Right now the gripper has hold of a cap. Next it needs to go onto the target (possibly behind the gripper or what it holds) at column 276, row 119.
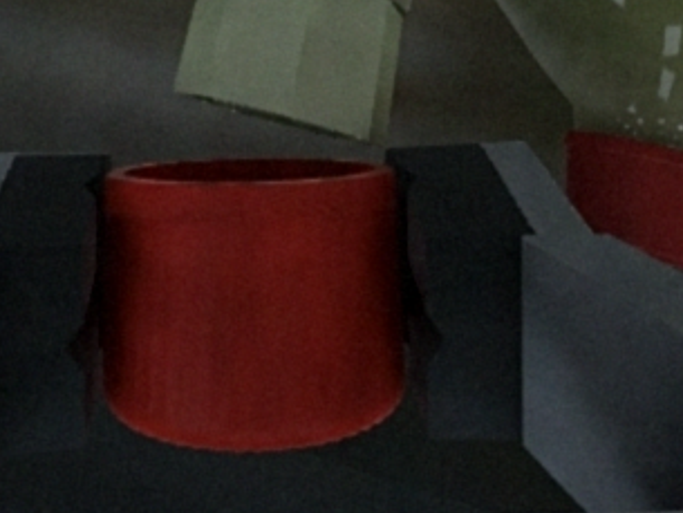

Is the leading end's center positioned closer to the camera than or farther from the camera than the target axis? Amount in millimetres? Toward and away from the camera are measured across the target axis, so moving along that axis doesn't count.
Can't tell exactly from this view: somewhere between 26.0 mm closer and 3.0 mm closer. I'd look again from closer, or from another side.
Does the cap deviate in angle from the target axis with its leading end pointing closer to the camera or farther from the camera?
closer
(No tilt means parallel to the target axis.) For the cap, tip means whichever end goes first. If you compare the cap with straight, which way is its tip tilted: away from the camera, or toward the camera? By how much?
Toward the camera, 4 degrees
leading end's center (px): (249, 168)
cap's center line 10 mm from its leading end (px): (251, 281)
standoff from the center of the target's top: 5.6 mm
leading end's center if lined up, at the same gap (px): (265, 172)
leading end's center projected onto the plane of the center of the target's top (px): (261, 112)
